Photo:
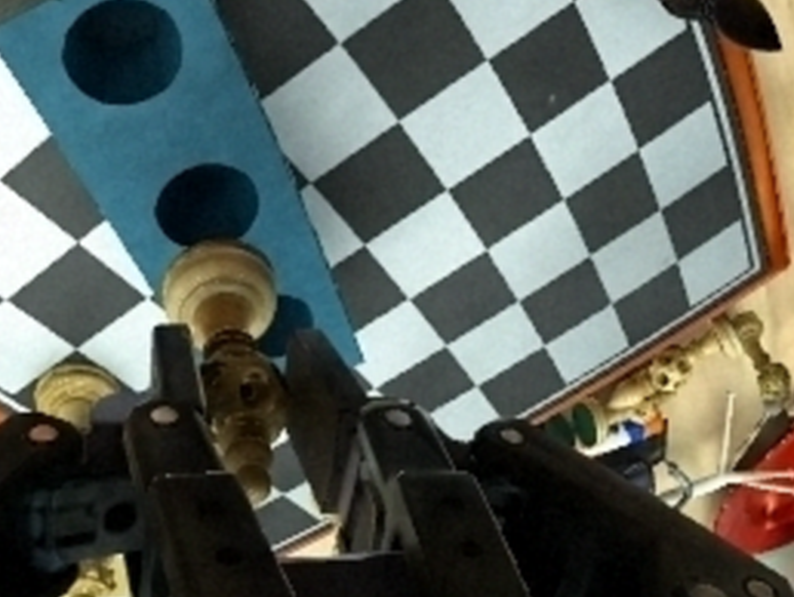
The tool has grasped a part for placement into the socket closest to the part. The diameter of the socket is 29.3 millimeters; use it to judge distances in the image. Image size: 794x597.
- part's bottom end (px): (218, 286)
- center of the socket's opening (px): (207, 208)
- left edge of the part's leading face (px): (161, 299)
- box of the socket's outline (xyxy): [154, 163, 258, 249]
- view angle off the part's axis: 35°
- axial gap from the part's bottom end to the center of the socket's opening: 35.5 mm
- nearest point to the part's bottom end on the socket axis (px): (227, 292)
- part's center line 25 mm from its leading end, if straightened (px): (235, 360)
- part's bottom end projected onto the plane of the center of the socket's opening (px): (199, 202)
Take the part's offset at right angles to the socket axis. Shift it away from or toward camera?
Away
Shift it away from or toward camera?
Away
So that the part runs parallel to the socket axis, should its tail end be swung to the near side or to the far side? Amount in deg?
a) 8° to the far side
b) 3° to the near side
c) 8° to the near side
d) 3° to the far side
a
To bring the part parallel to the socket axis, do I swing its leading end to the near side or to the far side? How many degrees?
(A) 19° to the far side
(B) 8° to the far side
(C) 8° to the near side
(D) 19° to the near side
C
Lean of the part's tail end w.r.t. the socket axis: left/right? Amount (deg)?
left, 1°
